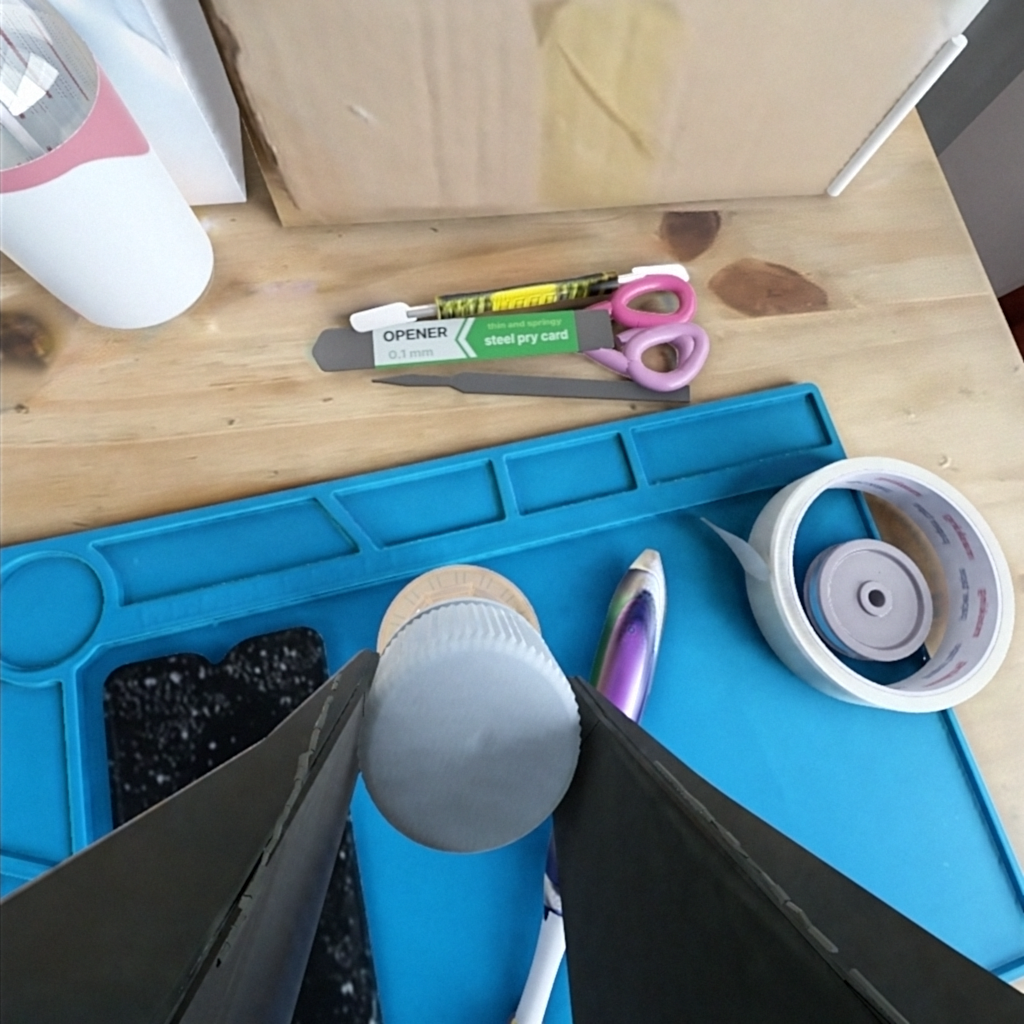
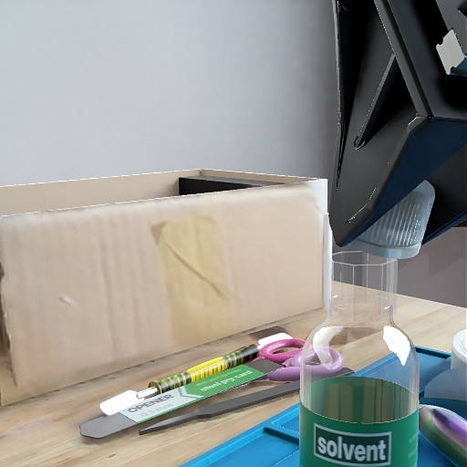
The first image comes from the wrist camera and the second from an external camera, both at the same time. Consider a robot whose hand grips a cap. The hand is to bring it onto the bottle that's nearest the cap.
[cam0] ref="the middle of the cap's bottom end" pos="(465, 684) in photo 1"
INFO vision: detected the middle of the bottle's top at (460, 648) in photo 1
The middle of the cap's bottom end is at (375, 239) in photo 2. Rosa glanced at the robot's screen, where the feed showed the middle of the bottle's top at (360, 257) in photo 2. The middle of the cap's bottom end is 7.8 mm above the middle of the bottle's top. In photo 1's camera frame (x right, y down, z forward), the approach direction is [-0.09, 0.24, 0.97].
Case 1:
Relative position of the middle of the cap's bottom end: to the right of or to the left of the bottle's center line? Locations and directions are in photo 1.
right
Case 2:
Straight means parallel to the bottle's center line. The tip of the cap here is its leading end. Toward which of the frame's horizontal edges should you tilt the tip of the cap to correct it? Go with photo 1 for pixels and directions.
Toward the bottom edge
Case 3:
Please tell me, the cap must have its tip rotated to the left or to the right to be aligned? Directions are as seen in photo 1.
To the right.
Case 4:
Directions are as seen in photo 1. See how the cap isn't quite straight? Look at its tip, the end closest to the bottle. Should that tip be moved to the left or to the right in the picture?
Right
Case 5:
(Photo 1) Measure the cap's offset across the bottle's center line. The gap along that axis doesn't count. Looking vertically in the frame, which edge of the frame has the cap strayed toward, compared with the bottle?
The bottom edge
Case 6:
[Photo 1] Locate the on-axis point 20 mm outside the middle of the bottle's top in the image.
(460, 650)
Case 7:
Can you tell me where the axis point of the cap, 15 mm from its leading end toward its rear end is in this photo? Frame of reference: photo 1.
(469, 721)
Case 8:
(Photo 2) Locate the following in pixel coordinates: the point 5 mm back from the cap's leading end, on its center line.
(378, 226)
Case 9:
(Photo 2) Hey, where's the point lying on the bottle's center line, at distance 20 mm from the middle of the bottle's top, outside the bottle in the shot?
(361, 204)
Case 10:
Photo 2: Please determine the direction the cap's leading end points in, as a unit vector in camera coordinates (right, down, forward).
[-0.18, 0.91, 0.38]
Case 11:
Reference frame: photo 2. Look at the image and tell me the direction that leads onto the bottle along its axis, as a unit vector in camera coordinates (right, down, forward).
[0.01, 0.98, 0.18]
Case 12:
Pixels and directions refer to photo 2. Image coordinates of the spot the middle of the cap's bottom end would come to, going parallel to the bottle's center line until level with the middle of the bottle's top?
(374, 260)
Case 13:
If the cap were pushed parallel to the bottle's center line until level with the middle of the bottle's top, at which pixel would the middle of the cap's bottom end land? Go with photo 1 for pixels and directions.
(464, 680)
